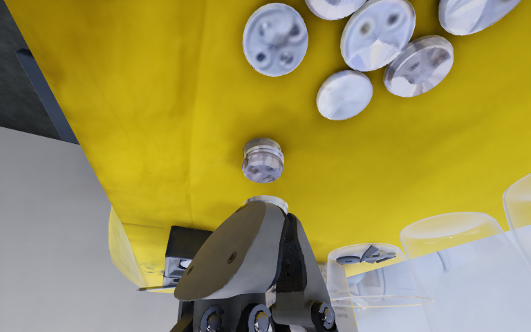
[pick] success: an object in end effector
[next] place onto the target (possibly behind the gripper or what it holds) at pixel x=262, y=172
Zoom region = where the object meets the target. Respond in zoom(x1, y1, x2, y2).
zoom(220, 140, 320, 240)
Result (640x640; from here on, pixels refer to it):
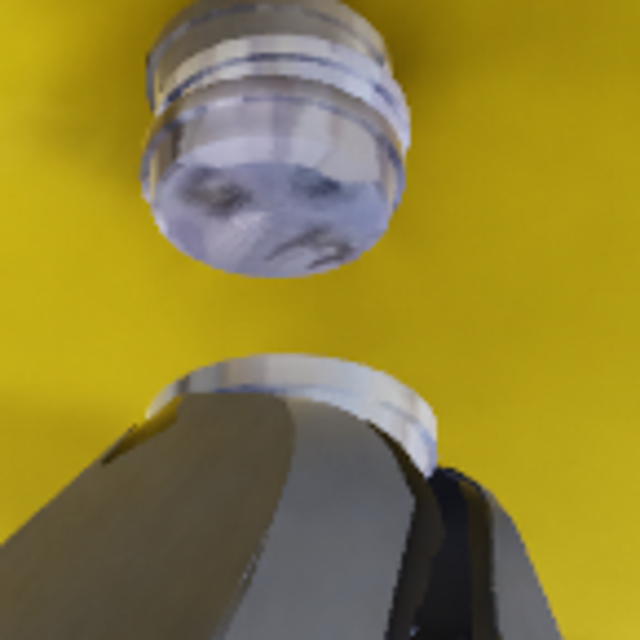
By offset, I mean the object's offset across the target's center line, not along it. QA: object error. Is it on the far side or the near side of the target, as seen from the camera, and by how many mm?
Far side, 5 mm
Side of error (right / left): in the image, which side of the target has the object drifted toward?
Right
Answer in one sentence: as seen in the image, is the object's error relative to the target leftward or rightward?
Its error is rightward.
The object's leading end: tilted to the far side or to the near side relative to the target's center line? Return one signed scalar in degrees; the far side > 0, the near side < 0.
+1
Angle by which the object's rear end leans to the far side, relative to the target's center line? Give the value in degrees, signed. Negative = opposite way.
-1
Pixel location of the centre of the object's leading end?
(290, 425)
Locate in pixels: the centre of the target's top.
(271, 211)
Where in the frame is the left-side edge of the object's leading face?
(145, 420)
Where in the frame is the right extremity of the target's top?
(392, 215)
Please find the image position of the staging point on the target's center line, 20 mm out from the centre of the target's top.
(264, 397)
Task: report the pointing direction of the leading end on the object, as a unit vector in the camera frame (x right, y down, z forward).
[0.03, -0.78, 0.63]
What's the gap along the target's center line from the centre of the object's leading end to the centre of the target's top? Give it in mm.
20 mm
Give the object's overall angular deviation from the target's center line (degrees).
1°
